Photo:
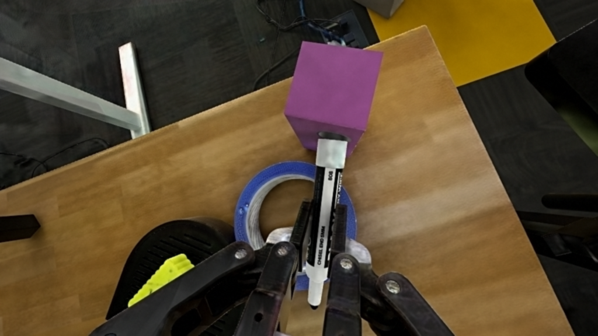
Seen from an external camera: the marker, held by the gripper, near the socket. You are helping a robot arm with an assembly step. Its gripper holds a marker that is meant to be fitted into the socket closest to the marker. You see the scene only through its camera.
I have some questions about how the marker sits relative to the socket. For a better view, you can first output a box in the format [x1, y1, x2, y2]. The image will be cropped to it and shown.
[240, 60, 410, 230]
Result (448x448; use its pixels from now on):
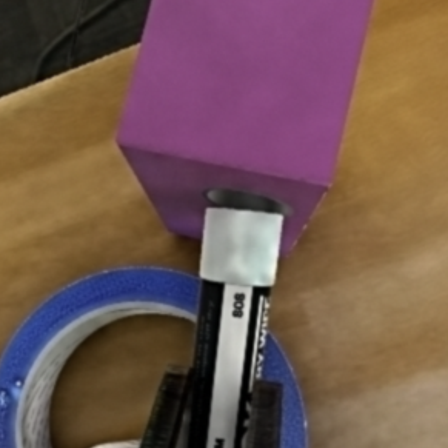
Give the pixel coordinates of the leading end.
[244, 211]
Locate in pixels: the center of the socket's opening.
[247, 203]
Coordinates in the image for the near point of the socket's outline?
[249, 192]
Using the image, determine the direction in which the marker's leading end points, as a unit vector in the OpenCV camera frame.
[0.10, -0.99, -0.12]
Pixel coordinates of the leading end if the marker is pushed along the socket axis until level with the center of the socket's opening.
[247, 200]
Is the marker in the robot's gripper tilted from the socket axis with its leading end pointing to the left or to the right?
left
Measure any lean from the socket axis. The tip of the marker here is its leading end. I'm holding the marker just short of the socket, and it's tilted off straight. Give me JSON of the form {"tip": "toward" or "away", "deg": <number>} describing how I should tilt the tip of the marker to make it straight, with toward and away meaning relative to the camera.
{"tip": "away", "deg": 12}
